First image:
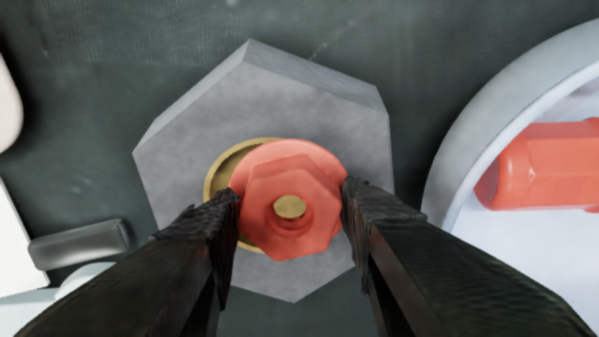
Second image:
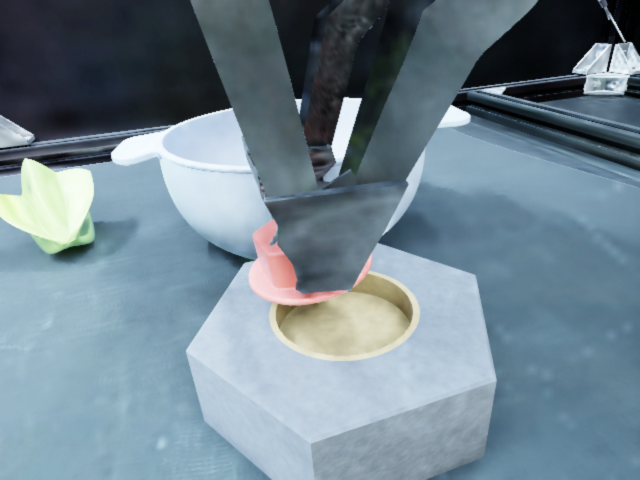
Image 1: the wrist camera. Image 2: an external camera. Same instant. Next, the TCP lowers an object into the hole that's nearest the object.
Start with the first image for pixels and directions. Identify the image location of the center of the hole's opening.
(271, 199)
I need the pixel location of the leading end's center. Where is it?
(290, 196)
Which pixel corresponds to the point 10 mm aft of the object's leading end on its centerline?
(289, 212)
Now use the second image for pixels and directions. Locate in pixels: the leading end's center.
(310, 267)
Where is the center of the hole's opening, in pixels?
(343, 307)
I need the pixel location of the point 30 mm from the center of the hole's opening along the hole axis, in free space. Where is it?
(338, 210)
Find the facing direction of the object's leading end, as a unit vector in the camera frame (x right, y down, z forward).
[0.18, 0.86, 0.48]
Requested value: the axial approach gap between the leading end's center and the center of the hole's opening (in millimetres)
10.9
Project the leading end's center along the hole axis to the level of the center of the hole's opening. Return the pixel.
(313, 300)
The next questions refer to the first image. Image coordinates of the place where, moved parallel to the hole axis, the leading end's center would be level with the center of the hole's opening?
(290, 177)
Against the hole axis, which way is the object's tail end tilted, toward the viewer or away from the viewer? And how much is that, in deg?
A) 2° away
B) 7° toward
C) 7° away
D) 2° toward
B
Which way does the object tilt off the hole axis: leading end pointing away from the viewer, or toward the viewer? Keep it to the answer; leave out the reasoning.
away
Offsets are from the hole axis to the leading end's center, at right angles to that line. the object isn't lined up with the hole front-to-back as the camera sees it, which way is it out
forward, toward the camera
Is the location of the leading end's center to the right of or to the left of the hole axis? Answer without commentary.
right
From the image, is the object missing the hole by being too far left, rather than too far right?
No
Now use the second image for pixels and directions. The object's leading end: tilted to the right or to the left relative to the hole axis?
right
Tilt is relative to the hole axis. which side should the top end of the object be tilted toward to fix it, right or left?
right
